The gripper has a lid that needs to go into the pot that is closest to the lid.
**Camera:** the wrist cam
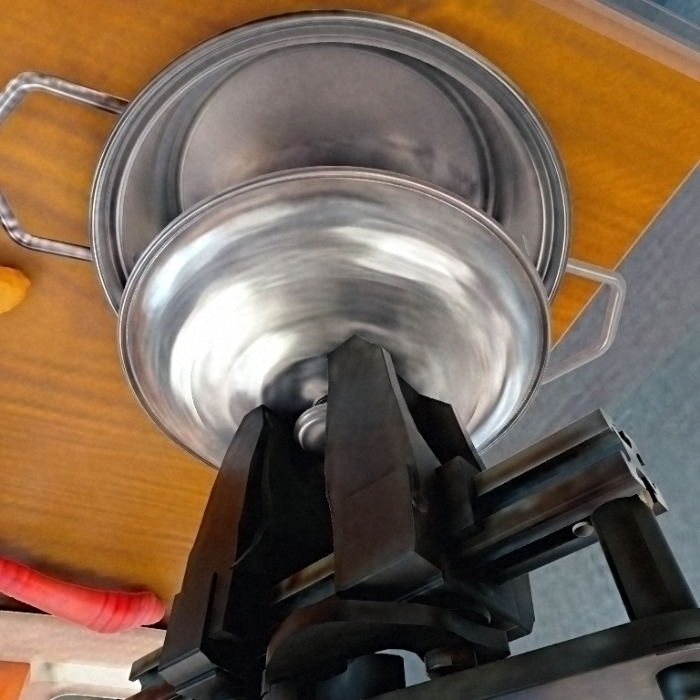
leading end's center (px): (337, 360)
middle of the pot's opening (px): (333, 275)
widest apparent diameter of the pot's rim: 464 px
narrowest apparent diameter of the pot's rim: 401 px
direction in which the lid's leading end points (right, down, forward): [-0.01, -0.66, 0.75]
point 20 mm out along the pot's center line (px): (335, 334)
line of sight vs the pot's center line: 34 deg

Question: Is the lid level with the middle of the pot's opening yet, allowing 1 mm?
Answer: no
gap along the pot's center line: 5 mm
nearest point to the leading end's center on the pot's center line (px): (334, 289)
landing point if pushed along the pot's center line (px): (337, 345)

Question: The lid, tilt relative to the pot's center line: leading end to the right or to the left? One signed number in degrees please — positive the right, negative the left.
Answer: 1

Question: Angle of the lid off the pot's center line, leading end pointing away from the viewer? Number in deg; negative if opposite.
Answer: 0

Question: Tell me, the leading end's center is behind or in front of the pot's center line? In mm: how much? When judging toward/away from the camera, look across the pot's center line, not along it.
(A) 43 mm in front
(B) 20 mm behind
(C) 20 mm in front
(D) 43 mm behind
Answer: B

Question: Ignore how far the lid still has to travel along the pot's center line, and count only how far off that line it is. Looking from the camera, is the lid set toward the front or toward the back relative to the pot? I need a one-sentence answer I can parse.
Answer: It is set toward the back.
